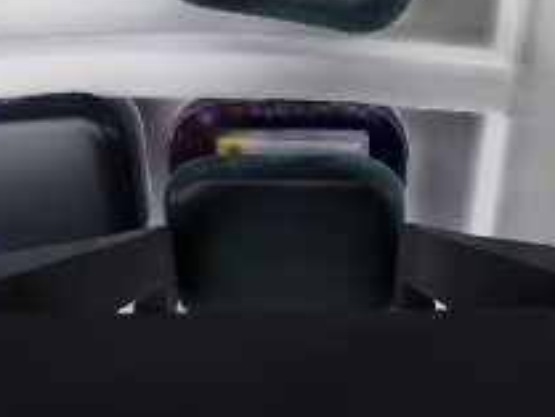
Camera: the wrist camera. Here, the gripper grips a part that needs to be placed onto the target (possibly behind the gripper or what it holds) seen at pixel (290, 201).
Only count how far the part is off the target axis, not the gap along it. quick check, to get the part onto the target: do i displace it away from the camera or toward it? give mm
toward the camera, 8.5 mm
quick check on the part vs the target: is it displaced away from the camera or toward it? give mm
away from the camera, 8.5 mm
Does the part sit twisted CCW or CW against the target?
It sits twisted 2.0° CCW.
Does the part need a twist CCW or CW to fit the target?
It needs a 2.0° twist CW.
